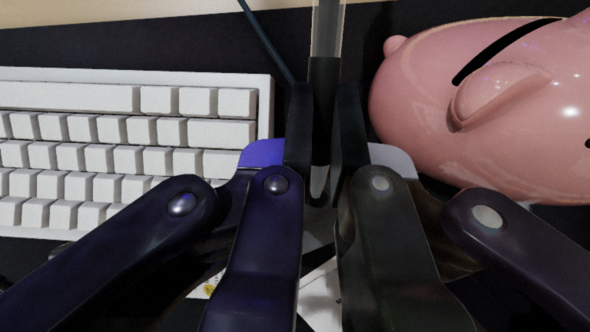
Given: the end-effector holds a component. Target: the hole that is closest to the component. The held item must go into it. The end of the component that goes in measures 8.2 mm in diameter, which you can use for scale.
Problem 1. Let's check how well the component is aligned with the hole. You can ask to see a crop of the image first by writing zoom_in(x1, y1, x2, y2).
zoom_in(250, 120, 370, 240)
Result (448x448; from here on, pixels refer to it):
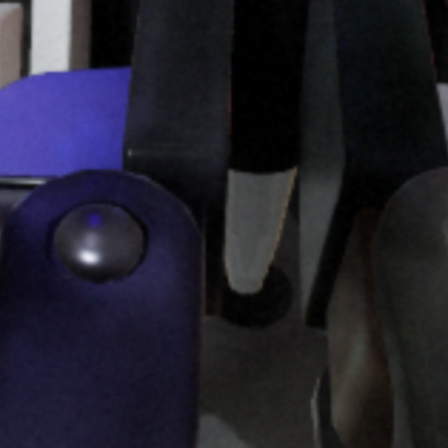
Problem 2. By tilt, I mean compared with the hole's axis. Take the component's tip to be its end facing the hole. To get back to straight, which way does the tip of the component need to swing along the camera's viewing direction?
Away from the camera
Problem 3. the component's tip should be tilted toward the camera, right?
no
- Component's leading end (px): (245, 285)
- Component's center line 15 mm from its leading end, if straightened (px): (256, 196)
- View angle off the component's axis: 56.3°
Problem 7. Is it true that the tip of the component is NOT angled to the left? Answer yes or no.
yes
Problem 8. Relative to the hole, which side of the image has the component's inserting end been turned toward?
Right
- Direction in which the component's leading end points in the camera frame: [-0.02, 0.90, 0.44]
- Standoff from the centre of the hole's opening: 5.5 mm
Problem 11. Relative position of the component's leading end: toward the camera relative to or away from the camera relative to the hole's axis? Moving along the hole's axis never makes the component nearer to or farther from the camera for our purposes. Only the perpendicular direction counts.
Toward
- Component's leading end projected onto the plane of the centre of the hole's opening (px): (242, 313)
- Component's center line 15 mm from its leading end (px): (253, 170)
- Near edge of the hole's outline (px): (245, 327)
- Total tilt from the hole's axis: 18.0°
